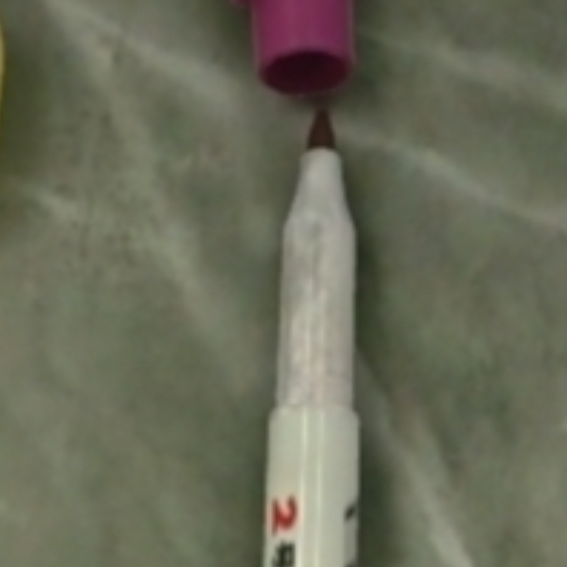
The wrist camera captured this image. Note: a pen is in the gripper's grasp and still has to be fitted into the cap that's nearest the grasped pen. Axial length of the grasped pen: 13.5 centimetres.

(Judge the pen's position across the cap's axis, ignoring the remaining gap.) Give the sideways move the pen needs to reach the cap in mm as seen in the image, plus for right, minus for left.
-1.6 mm
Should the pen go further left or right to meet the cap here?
left
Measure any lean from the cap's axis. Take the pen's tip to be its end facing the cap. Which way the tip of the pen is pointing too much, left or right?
It points too much to the right.
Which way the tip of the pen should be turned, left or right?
It should be turned to the left.
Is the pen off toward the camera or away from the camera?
away from the camera
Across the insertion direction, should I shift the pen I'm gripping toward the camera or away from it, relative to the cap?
I should shift it toward the camera.
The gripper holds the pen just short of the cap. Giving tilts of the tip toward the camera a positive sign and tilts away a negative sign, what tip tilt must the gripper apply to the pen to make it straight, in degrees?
+7°
